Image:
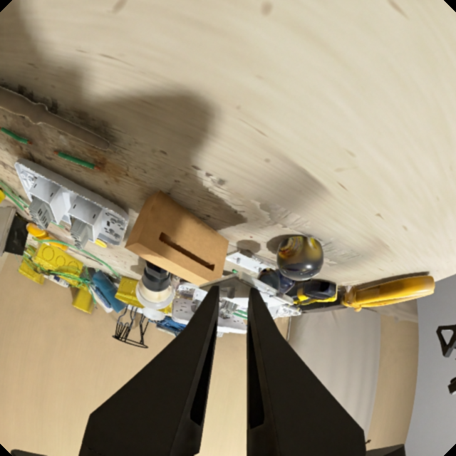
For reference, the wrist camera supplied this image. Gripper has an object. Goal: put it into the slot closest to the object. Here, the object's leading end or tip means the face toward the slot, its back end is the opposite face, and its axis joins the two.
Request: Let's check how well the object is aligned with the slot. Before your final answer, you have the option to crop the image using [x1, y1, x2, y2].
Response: [110, 190, 330, 410]
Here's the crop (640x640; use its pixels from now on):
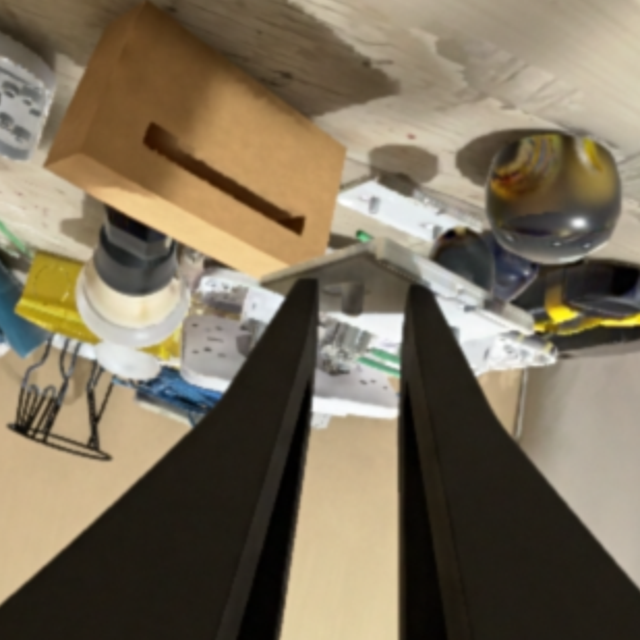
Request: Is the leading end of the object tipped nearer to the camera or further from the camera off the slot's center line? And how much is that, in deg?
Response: 0 degrees
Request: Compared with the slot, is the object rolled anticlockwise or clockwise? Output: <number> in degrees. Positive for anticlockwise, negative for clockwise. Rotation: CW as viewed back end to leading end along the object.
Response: 0
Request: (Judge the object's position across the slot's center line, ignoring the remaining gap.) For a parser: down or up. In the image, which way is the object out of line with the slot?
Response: down
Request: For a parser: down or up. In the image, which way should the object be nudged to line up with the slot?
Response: up
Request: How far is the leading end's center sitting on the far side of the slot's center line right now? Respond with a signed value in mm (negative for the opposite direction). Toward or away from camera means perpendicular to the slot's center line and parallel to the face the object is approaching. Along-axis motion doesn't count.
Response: -0.2
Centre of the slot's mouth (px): [231, 184]
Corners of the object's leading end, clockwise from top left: [260, 277], [417, 342], [417, 350], [258, 287]
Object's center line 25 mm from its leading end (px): [462, 291]
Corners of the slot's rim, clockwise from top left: [150, 120], [306, 216], [301, 237], [141, 144]
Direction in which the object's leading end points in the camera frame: [-0.73, 0.37, 0.58]
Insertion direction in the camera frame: [-0.75, 0.22, 0.62]
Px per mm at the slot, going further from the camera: 3.5
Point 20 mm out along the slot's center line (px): [295, 170]
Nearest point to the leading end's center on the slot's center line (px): [330, 162]
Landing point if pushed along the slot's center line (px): [244, 317]
